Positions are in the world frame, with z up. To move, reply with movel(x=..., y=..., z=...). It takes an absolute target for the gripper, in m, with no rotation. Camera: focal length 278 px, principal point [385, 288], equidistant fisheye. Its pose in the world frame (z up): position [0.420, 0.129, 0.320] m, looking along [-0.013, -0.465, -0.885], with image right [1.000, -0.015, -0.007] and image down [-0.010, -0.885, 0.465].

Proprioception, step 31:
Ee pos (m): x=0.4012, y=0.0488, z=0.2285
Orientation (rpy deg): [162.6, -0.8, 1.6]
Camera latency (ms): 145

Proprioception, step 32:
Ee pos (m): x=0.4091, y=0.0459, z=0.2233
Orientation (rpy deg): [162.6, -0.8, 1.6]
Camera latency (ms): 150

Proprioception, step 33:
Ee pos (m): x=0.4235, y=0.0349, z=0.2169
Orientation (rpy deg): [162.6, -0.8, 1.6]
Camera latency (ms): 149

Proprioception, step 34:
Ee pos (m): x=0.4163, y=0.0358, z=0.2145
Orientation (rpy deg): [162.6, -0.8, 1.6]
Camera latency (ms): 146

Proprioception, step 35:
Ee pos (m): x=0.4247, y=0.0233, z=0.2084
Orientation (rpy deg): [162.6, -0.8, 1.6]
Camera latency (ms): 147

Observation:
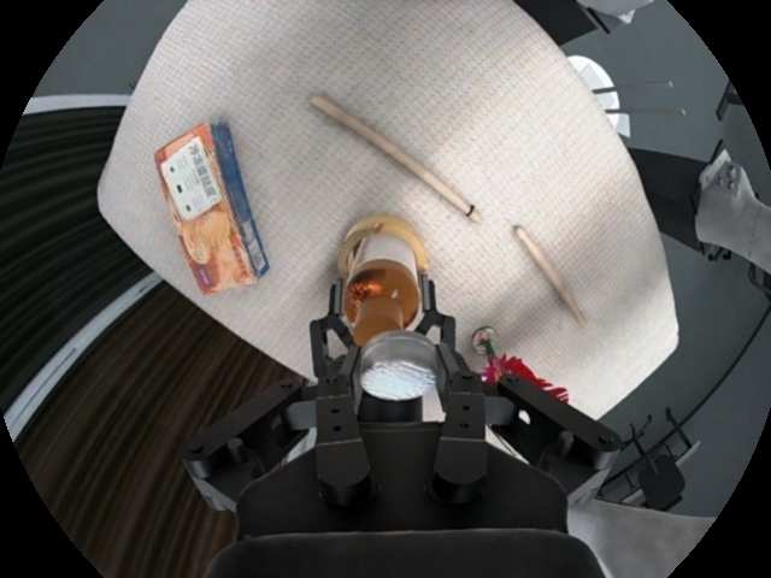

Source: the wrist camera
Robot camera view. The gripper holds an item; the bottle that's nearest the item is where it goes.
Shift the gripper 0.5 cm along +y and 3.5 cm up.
movel(x=0.4247, y=0.0283, z=0.2434)
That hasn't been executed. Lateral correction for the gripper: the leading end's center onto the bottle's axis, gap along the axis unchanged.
movel(x=0.4118, y=0.0099, z=0.2084)
